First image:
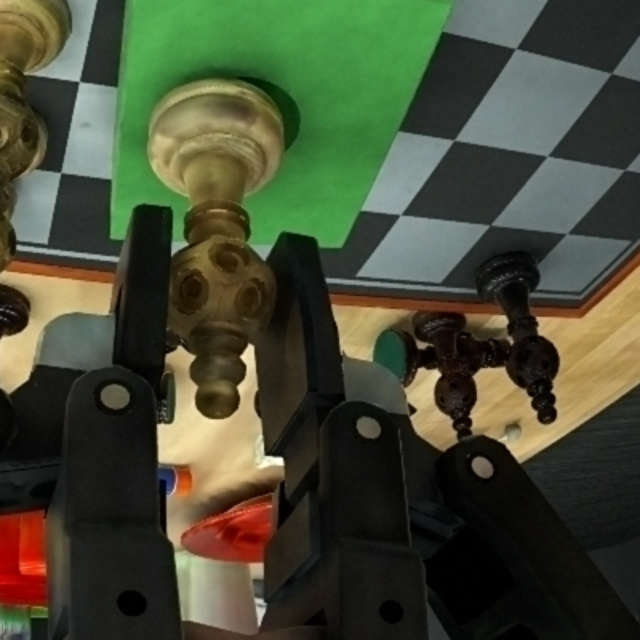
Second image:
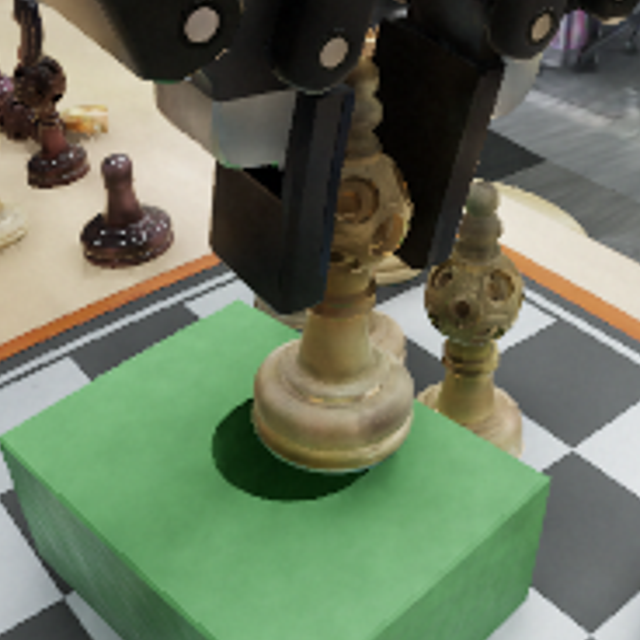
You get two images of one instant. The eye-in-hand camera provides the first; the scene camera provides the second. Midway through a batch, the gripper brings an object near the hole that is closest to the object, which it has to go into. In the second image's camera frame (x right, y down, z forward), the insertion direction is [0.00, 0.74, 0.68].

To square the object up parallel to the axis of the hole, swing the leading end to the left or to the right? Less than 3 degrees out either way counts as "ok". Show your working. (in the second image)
Leading end at [331, 422]
50 mm back along its center line: [343, 167]
If it were straight, that would be at [322, 169]
The difference has a component of 21.5 px to the right
At about 6.65 px/mm, that's 21.5 / 6.65 = 3.2 mm
Its tail end leans asin(3.2 / 50) = 4° that way, so its leading end points to the left
=> Right
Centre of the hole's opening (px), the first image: [231, 128]
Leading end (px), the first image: [216, 125]
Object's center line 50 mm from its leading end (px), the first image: [220, 325]
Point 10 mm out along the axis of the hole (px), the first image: [234, 161]
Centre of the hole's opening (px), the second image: [295, 440]
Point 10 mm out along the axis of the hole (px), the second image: [291, 398]
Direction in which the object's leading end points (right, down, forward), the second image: [-0.06, 0.75, 0.66]
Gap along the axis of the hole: 4.6 mm
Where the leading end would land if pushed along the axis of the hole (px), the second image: [332, 441]
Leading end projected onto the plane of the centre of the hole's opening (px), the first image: [214, 110]
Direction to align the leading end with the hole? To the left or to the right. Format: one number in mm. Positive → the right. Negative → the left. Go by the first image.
3.2
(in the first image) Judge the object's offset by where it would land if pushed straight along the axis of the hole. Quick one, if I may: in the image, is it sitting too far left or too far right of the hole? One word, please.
left
